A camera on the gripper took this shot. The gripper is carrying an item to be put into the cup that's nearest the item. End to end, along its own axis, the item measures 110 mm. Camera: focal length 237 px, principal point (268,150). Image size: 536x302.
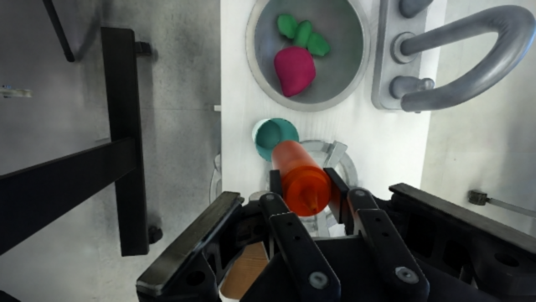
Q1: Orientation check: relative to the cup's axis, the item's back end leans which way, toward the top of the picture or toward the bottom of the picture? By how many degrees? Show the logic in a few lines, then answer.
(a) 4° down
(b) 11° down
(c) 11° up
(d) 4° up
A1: Leading end at (288,156)
50 mm back along its center line: (296,174)
If it were straight, that would be at (304,169)
The difference has a component of 4.2 px toward the bottom of the picture
At about 1.25 px/mm, that's 4.2 / 1.25 = 3.4 mm
Its back end leans asin(3.4 / 50) = 4° that way, so its leading end points toward the top of the picture
Answer: a
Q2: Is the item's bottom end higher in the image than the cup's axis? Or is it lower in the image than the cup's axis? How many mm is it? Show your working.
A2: Leading end at (288,156), cup at (277,140)
Gap along the axis ≈ 18.9 mm
Pushed straight in, it lands at (283,153)
Its miss has a component of 12.5 px toward the bottom of the picture
Scale that way ≈ 0.94 px/mm
Offset = 12.5 / 0.94 = 13.3 mm
Answer: Lower, 13.3 mm
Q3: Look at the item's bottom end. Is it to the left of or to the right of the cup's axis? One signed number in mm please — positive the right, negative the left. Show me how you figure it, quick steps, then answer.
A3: Leading end at (288,156), cup at (277,140)
Gap along the axis ≈ 18.9 mm
Pushed straight in, it lands at (283,153)
Its miss has a component of 6.7 px to the right
Scale that way ≈ 0.93 px/mm
Offset = 6.7 / 0.93 = 7.2 mm
Answer: 7.2
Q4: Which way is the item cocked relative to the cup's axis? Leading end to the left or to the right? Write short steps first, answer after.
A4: Leading end at (288,156)
50 mm back along its center line: (296,174)
If it were straight, that would be at (304,169)
The difference has a component of 7.4 px to the left
At about 1.25 px/mm, that's 7.4 / 1.25 = 5.9 mm
Its back end leans asin(5.9 / 50) = 7° that way, so its leading end points to the right
Answer: Right
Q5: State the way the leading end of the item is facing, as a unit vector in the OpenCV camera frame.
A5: [-0.05, -0.24, 0.97]
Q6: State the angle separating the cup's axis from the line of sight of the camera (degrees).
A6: 14°
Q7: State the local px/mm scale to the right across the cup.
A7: 0.9
